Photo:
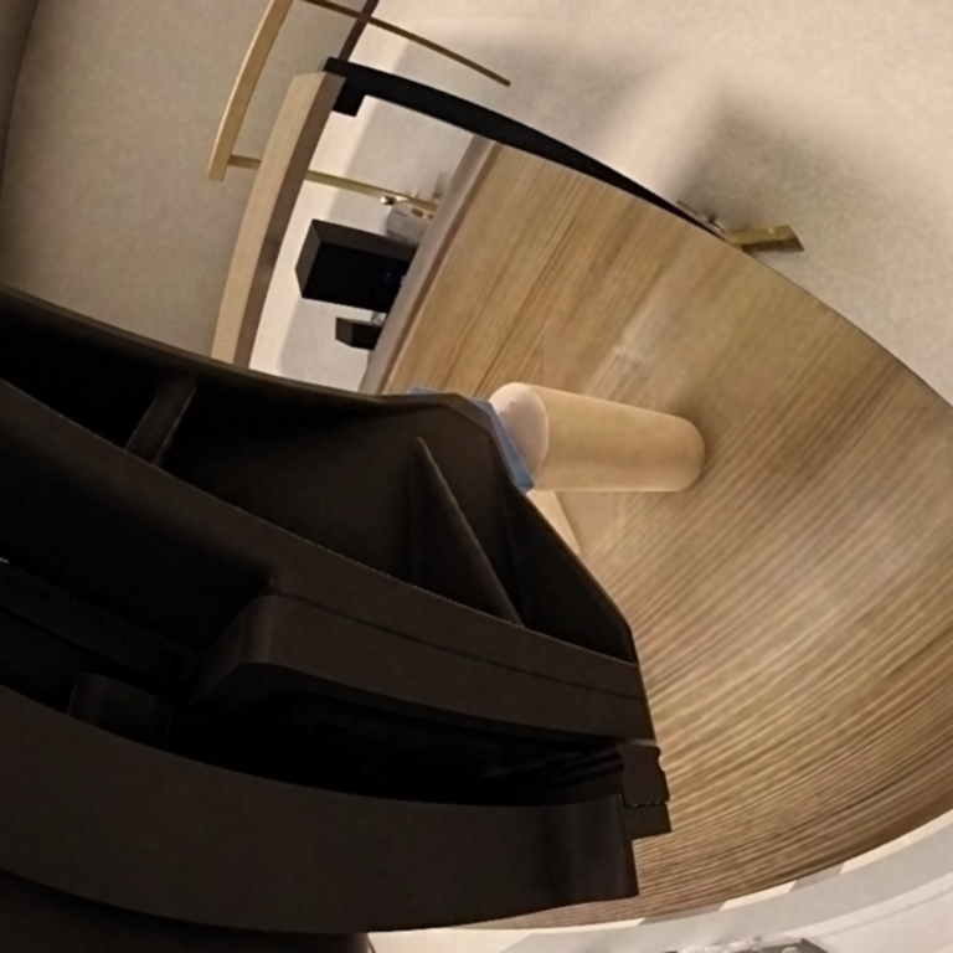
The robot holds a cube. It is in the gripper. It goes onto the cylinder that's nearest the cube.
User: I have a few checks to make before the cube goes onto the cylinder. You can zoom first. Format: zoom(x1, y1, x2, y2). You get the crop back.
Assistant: zoom(370, 330, 670, 630)
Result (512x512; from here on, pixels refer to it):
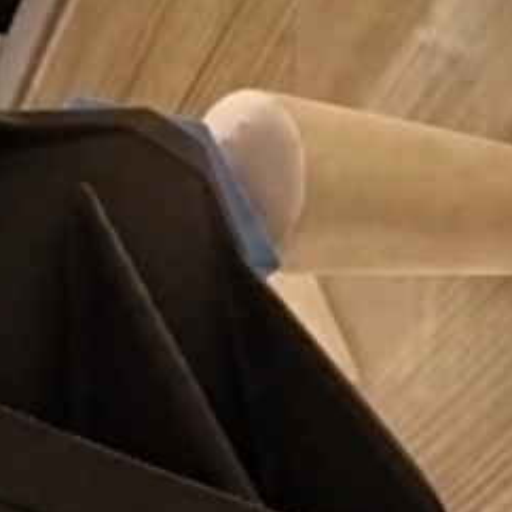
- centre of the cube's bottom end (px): (178, 242)
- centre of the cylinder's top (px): (236, 180)
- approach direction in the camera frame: [0.80, 0.02, 0.60]
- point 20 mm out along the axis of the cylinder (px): (132, 170)
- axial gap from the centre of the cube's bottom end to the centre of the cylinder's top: 7.6 mm
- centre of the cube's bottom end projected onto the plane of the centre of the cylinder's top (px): (214, 244)
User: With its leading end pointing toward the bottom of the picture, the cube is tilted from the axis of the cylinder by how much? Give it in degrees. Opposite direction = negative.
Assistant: 0.5
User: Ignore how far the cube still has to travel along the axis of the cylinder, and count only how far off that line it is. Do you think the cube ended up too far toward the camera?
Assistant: No
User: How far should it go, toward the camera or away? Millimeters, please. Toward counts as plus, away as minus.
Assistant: +4.4 mm
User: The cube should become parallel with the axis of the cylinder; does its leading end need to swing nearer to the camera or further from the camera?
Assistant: nearer
